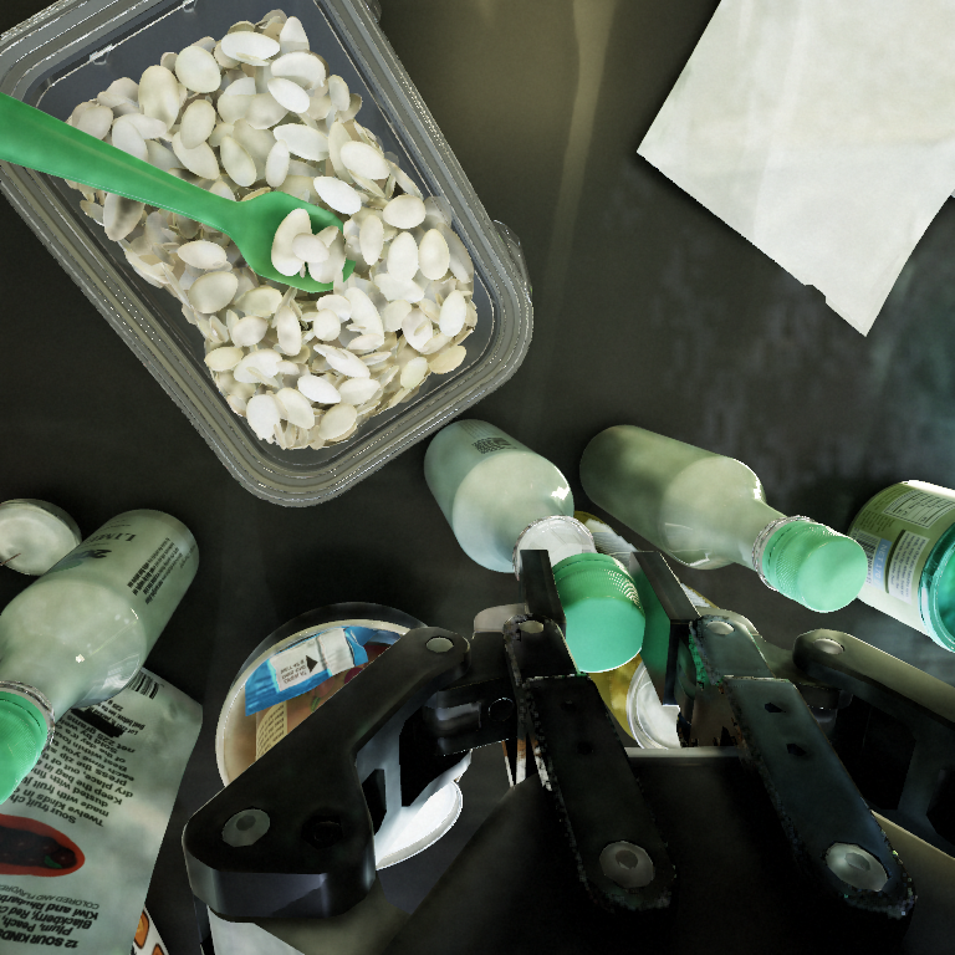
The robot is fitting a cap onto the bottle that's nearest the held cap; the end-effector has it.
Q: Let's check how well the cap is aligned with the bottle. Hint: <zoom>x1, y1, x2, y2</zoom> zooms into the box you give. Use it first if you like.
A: <zoom>520, 520, 670, 670</zoom>
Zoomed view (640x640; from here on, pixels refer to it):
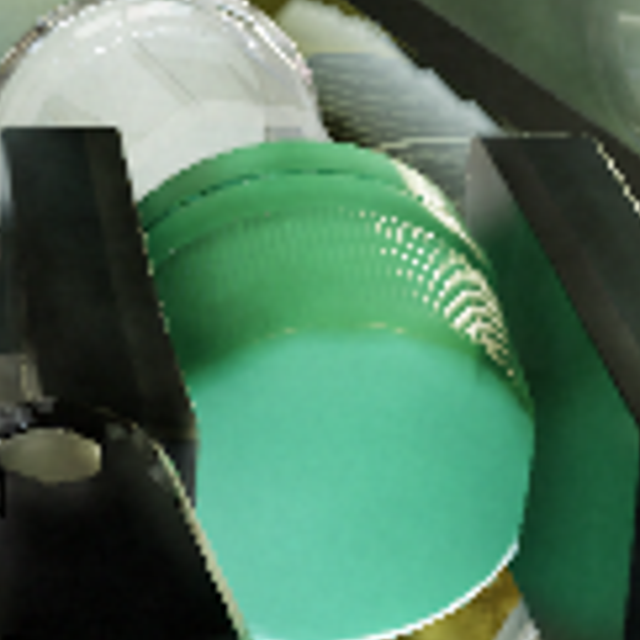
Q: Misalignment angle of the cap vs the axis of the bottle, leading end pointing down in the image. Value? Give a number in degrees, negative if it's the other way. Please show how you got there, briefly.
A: Leading end at (282, 301)
10 mm back along its center line: (308, 404)
If it were straight, that would be at (343, 366)
The difference has a component of 38.2 px down in the image
At about 15.47 px/mm, that's 38.2 / 15.47 = 2.5 mm
Its tail end leans asin(2.5 / 10) = 14° that way, so its leading end points up in the image
Answer: -14
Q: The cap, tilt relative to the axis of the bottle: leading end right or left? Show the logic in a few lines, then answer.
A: Leading end at (282, 301)
10 mm back along its center line: (308, 404)
If it were straight, that would be at (343, 366)
The difference has a component of 30.0 px left
At about 15.8 px/mm, that's 30.0 / 15.8 = 1.9 mm
Its tail end leans asin(1.9 / 10) = 11° that way, so its leading end points right
Answer: Right
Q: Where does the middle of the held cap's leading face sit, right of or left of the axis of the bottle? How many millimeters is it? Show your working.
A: Leading end at (282, 301), bottle at (225, 242)
Gap along the axis ≈ 10.5 mm
Pushed straight on, it lands at (226, 240)
Its miss has a component of 0.4 px right
Scale that way ≈ 14.24 px/mm
Offset = 0.4 / 14.24 = 0.0 mm
Answer: 0.0 mm
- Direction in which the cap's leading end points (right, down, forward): [0.00, -0.46, 0.89]
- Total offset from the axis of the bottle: 0.2 mm
